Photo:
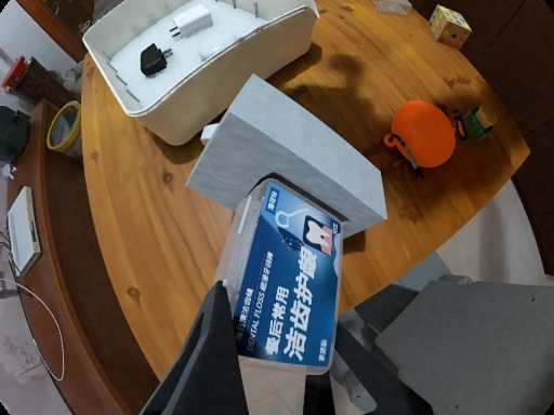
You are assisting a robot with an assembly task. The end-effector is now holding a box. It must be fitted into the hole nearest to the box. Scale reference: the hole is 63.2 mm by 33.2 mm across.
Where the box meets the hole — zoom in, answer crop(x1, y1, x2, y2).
crop(60, 60, 390, 390)
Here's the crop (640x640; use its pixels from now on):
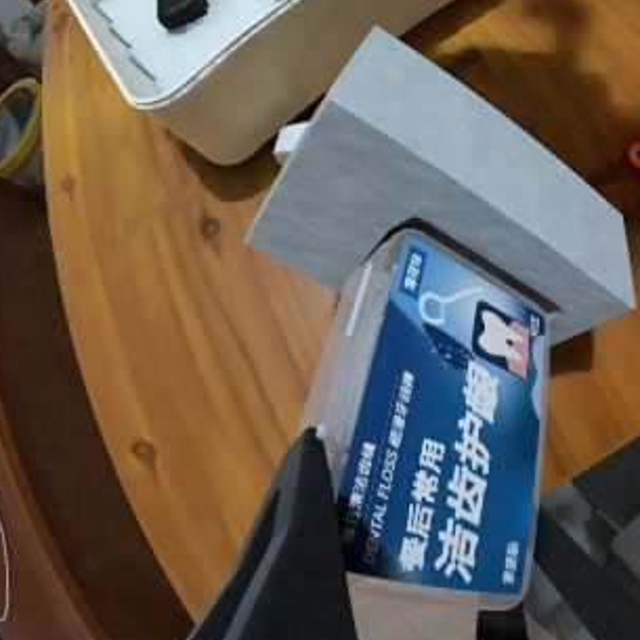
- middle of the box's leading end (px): [452, 286]
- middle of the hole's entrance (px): [462, 289]
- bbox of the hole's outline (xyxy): [353, 211, 568, 344]
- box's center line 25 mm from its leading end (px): [440, 358]
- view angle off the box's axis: 55°
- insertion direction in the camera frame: [0.17, -0.80, 0.58]
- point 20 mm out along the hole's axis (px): [454, 344]
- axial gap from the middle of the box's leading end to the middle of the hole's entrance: 1.6 mm
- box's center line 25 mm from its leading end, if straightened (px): [440, 358]
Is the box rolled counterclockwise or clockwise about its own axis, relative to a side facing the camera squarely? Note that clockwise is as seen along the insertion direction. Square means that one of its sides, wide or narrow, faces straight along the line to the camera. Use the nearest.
clockwise
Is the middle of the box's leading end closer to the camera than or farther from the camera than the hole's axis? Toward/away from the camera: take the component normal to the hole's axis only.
closer
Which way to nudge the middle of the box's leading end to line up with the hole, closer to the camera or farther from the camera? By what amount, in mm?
2.7 mm farther
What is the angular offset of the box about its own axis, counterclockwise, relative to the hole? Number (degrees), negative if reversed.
0
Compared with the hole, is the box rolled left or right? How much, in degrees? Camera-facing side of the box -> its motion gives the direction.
0°
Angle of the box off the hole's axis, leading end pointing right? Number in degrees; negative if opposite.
0
